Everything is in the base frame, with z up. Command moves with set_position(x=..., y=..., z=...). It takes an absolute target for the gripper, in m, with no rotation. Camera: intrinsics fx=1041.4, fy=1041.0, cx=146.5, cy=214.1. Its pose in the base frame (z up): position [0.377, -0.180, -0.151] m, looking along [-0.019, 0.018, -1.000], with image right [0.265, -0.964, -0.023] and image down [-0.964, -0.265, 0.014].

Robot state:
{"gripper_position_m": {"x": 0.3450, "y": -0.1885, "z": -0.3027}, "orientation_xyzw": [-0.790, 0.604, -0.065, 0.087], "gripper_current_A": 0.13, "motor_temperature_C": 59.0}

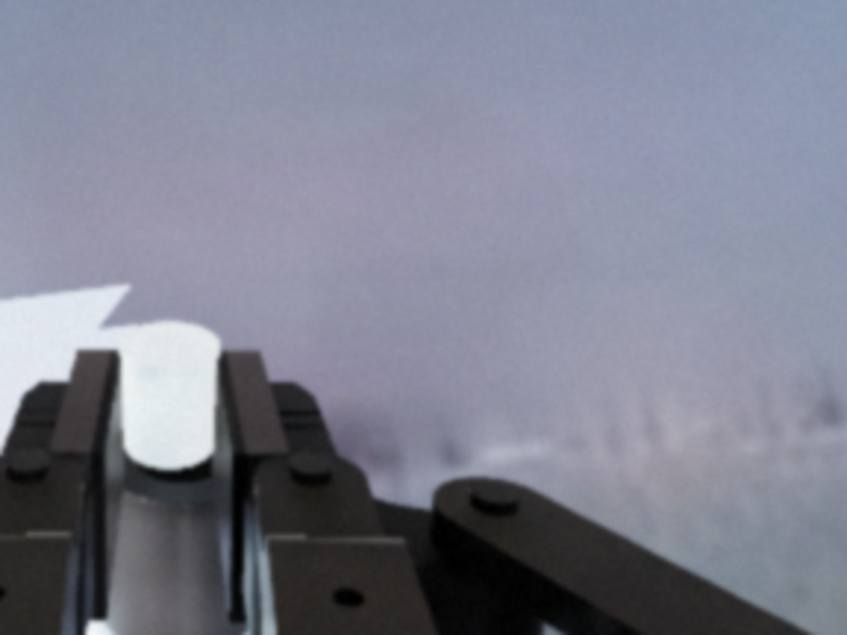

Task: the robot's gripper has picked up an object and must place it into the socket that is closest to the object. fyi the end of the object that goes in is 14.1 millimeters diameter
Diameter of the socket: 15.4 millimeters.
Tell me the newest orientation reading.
[-0.790, 0.604, -0.065, 0.087]
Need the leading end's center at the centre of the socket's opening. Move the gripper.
set_position(x=0.3417, y=-0.1911, z=-0.3125)
